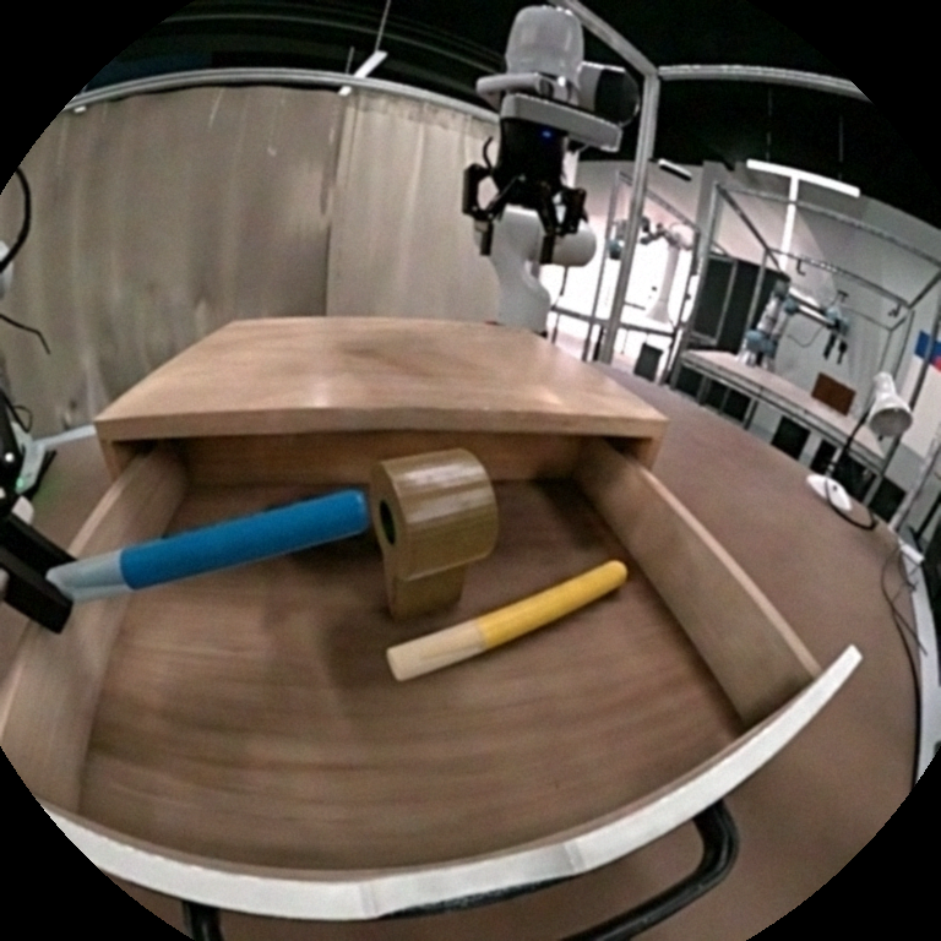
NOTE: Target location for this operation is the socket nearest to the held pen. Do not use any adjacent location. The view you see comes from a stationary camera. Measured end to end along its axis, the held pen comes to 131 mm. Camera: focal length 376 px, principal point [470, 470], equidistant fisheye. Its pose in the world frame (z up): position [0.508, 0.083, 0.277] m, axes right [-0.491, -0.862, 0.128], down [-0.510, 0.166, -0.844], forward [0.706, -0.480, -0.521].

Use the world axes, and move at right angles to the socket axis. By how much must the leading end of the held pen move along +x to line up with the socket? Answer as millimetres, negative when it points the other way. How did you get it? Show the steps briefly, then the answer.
Move toward the bottom of the picture ≈ 6.8 mm, along [-0.65, 0.00, -0.76]
Move to the far side ≈ 10.8 mm, along [0.76, 0.00, -0.65]
x: 6.8 × -0.65 + 10.8 × 0.76 = 3.8 mm
=> 3.8

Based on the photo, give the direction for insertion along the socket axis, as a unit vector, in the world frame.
[0.00, -1.00, 0.00]

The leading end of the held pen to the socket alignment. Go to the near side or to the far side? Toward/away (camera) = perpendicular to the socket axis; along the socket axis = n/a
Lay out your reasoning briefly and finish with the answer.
Leading end at [366, 507], socket at [387, 522]
Gap along the axis ≈ 9.2 mm
Pushed straight in, it lands at [390, 502]
Its miss has a component of 7.6 px to the near side
Scale that way ≈ 0.7 px/mm
Offset = 7.6 / 0.7 = 10.9 mm
=> Far side

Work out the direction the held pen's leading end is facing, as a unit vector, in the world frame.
[-0.02, -1.00, 0.08]

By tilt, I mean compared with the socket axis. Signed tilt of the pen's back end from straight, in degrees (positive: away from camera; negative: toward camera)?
+4°

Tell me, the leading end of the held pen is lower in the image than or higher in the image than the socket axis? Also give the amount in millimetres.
6.8 mm higher

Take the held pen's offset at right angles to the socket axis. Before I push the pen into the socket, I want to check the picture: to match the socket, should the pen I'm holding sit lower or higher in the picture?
lower

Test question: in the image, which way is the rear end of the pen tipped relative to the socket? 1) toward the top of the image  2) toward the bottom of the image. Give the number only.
2

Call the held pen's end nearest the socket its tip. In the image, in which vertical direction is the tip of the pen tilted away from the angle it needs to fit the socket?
Up

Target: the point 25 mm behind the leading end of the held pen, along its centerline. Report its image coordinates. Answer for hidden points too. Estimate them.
[297, 525]

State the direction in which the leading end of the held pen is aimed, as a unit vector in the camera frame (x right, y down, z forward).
[0.88, -0.23, 0.42]

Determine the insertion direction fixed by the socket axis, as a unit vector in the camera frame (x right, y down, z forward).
[0.86, -0.17, 0.48]

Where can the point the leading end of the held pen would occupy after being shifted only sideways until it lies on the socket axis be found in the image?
[364, 527]
